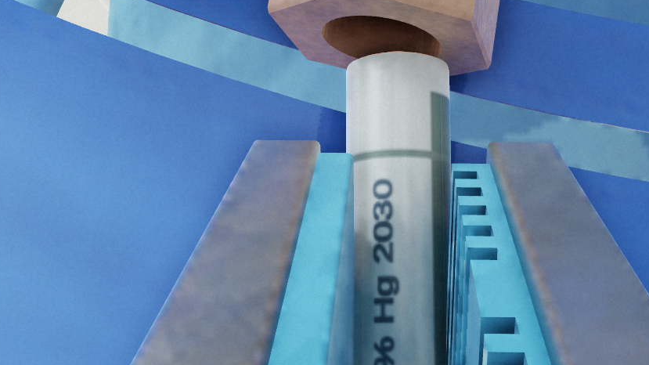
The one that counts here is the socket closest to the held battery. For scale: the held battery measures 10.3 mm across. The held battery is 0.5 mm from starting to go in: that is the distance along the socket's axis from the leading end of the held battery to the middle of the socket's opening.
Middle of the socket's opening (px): [381, 41]
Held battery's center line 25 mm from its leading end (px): [400, 306]
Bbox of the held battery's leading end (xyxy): [346, 39, 447, 71]
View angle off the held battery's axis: 72°
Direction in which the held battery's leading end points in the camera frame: [-0.01, -0.99, 0.15]
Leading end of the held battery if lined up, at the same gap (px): [380, 46]
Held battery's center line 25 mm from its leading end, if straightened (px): [357, 302]
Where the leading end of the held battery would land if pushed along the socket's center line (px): [398, 51]
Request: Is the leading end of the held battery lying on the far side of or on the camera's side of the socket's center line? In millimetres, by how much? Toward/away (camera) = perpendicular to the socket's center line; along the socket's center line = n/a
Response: Far side, 2 mm
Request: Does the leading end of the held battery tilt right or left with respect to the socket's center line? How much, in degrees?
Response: Left, 9°
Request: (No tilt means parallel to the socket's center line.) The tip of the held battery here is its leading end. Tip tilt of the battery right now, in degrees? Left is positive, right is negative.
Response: +9°
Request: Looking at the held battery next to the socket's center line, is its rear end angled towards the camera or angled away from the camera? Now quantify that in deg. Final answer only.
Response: Away, 3°
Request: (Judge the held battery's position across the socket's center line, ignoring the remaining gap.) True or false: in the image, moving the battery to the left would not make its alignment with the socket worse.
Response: True
